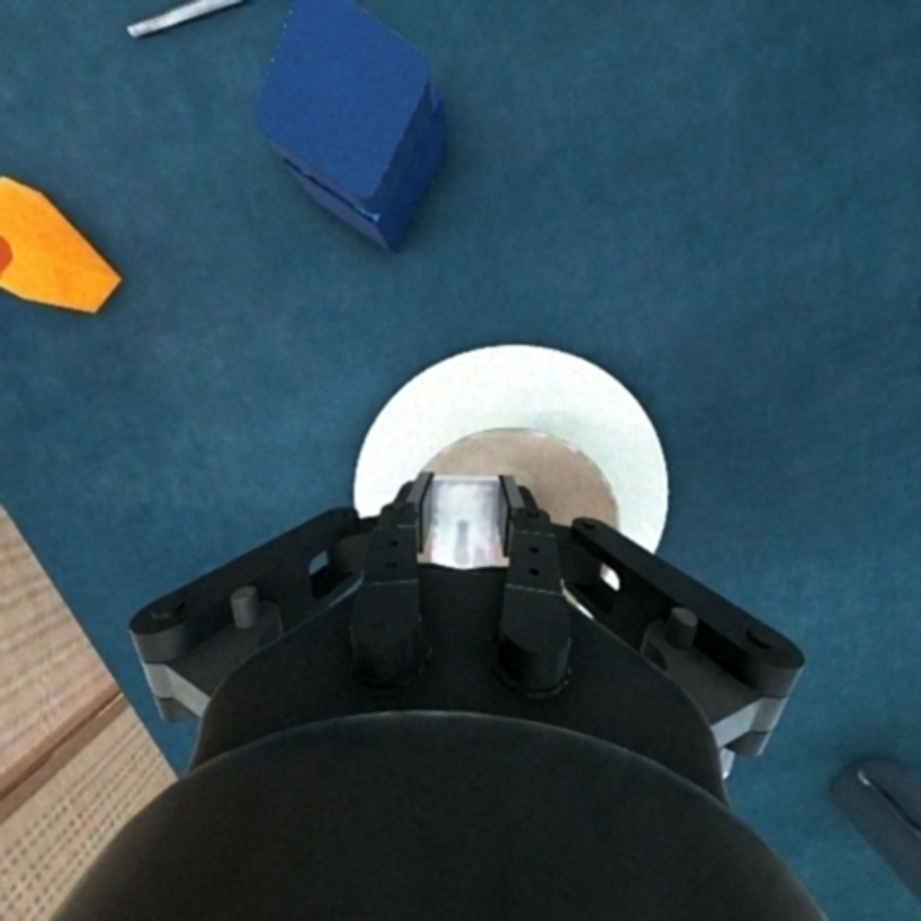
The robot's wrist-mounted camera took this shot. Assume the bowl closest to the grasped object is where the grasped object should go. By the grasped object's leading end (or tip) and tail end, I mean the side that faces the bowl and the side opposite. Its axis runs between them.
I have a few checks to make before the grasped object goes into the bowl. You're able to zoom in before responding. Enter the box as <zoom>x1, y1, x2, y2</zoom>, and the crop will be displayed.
<zoom>260, 270, 730, 740</zoom>
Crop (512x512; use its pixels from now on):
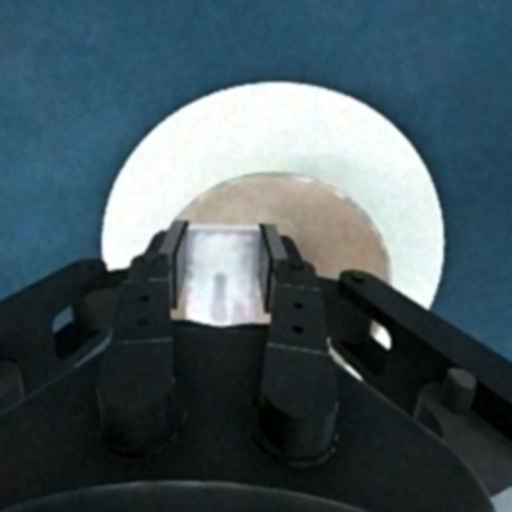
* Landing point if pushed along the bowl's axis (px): (222, 273)

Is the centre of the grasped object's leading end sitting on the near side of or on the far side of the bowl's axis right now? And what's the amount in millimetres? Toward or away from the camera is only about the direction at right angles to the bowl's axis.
Near side, 11.4 mm

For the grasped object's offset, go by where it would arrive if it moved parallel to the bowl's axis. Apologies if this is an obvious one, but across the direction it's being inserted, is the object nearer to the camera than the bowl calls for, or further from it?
nearer

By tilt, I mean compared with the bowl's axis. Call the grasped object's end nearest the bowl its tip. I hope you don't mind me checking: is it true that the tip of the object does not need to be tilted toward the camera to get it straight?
No

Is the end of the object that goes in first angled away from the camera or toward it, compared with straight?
away
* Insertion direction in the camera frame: [0.04, -0.23, 0.97]
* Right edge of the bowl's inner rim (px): (388, 284)

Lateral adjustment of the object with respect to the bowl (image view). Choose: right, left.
Right

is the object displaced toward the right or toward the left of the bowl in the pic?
toward the left
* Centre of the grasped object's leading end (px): (221, 284)

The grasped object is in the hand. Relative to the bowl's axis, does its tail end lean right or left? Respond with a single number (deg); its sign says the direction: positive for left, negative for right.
-1
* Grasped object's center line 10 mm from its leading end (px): (221, 292)
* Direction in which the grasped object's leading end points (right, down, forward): [0.03, -0.15, 0.99]
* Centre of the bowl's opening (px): (270, 291)
